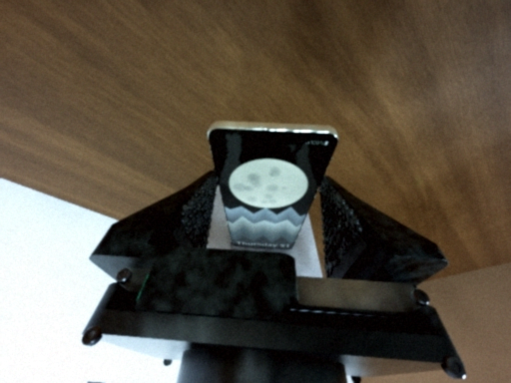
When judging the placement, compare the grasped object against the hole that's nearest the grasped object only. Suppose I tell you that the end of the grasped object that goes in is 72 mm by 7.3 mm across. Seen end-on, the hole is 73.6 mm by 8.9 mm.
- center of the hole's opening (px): (260, 245)
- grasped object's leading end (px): (262, 245)
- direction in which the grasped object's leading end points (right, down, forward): [-0.01, 0.60, 0.80]
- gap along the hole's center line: 0.6 mm
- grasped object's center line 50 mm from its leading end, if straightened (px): (264, 221)
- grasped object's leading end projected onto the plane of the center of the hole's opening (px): (262, 245)
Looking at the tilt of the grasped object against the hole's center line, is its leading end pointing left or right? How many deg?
0 deg
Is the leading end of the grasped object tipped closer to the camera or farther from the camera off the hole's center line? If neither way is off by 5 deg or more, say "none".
farther
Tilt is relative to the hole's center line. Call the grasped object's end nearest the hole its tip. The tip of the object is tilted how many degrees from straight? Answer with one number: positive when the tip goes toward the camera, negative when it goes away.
-6°
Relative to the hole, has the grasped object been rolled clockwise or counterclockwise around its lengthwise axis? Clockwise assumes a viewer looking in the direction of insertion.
clockwise
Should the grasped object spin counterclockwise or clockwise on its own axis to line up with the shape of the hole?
counterclockwise
